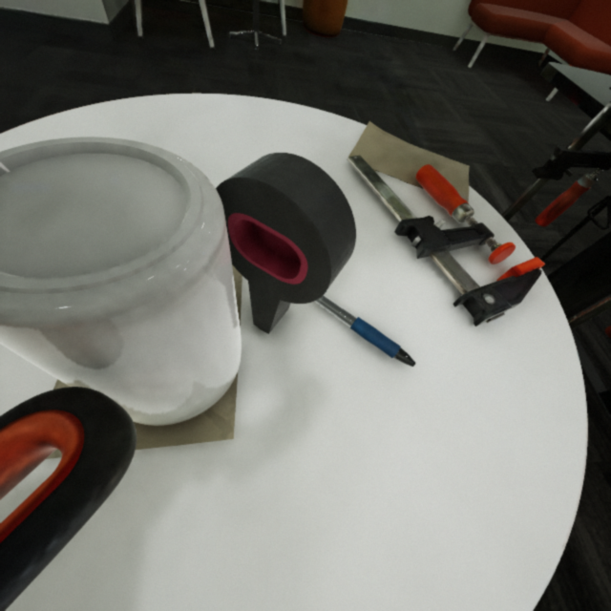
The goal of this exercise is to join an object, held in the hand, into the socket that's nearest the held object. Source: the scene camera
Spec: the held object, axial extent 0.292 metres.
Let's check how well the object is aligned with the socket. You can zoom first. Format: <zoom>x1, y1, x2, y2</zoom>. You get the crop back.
<zoom>0, 180, 370, 550</zoom>
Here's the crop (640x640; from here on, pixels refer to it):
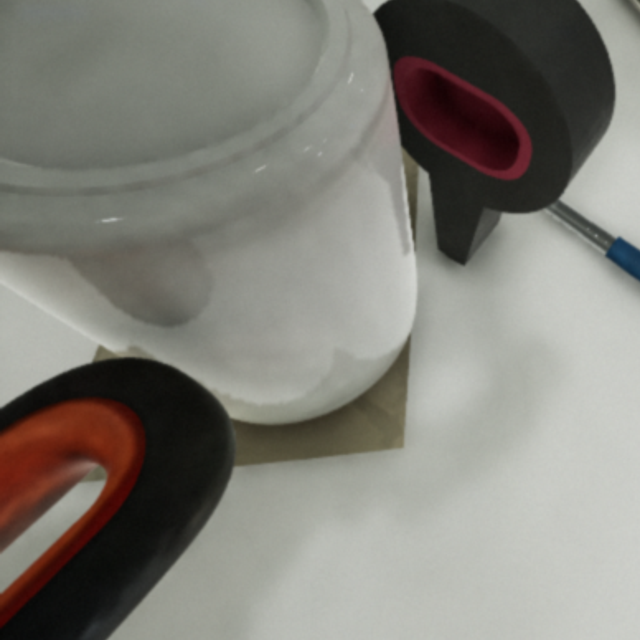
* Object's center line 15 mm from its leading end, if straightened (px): (120, 456)
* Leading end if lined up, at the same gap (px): (195, 379)
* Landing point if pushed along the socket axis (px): (463, 120)
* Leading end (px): (197, 381)

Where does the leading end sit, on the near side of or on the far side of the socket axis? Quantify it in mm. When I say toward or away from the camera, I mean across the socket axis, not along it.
2 mm to the near side

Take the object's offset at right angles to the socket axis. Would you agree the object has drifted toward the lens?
Yes

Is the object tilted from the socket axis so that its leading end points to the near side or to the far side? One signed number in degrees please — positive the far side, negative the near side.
+1
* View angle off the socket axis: 54 deg
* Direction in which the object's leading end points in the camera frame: [0.48, -0.69, 0.54]

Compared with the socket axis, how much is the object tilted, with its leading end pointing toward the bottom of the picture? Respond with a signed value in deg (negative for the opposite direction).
-1

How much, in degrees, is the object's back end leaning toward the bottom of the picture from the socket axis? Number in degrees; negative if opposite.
+1
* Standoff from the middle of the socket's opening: 87 mm
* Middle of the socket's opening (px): (460, 122)
